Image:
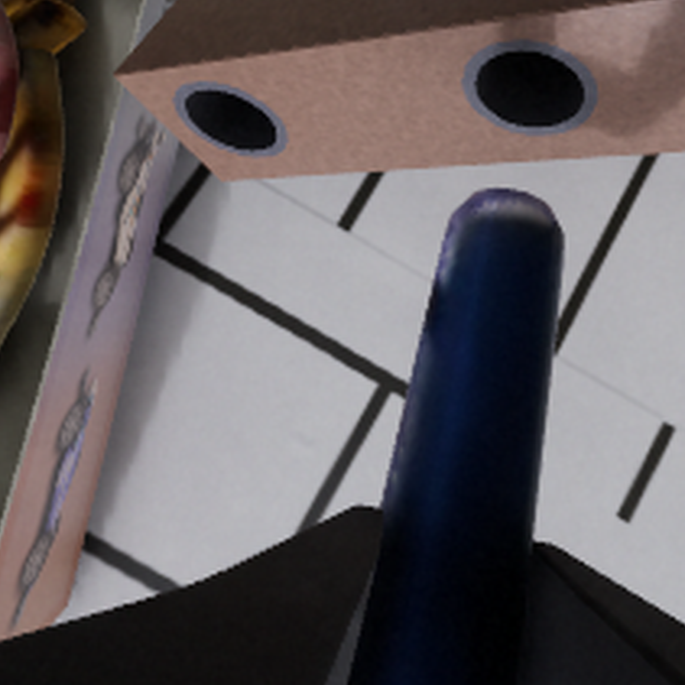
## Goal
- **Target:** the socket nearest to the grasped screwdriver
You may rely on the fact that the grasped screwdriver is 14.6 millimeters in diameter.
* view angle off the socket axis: 47°
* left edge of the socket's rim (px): (475, 81)
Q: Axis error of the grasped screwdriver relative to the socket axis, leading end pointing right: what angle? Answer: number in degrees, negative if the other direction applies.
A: -1
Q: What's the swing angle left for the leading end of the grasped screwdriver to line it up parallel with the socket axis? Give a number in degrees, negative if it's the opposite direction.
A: -1
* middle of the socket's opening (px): (529, 91)
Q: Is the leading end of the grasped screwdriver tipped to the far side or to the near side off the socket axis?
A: near side
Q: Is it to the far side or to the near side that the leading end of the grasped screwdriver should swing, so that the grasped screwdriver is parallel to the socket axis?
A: far side
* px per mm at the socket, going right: 6.9
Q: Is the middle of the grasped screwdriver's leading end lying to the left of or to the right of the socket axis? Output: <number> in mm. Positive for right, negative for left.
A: 0.5
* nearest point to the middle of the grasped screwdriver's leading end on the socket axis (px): (508, 199)
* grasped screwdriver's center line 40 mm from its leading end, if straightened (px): (433, 619)
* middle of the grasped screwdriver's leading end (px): (511, 201)
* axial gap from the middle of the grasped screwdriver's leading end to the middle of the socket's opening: 18.7 mm
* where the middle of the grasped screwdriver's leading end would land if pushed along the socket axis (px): (531, 94)
